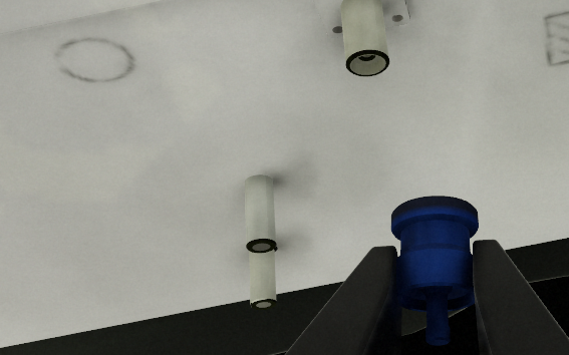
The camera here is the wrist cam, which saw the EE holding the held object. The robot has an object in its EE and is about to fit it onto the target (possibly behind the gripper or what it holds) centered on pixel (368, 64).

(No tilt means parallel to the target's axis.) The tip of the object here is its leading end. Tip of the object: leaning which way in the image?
Right

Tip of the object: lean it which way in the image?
Left

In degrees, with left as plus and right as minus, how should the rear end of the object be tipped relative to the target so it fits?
-7°

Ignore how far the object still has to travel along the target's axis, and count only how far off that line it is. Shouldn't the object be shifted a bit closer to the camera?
No

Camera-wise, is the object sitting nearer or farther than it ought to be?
nearer

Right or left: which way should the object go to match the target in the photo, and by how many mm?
Left, 8.2 mm
